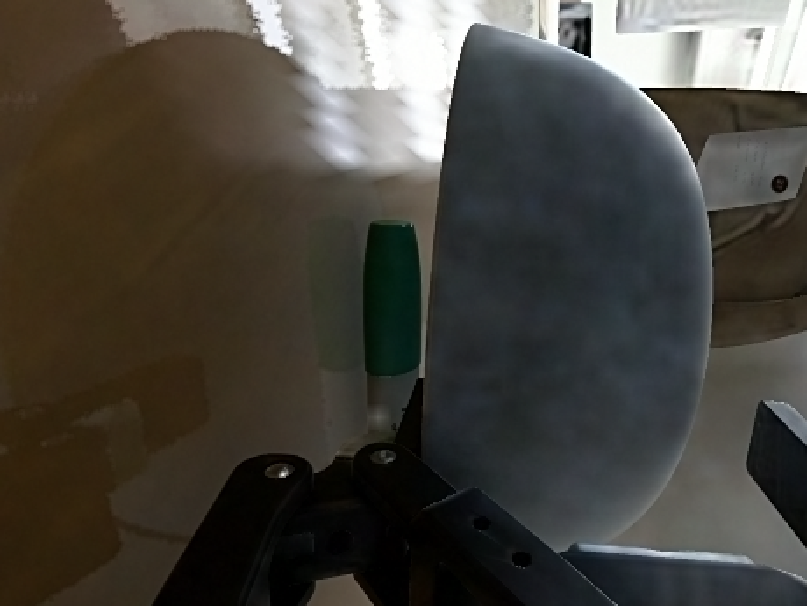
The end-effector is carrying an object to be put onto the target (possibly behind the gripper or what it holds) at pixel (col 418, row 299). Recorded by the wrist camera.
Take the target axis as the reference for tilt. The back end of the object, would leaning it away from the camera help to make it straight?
No
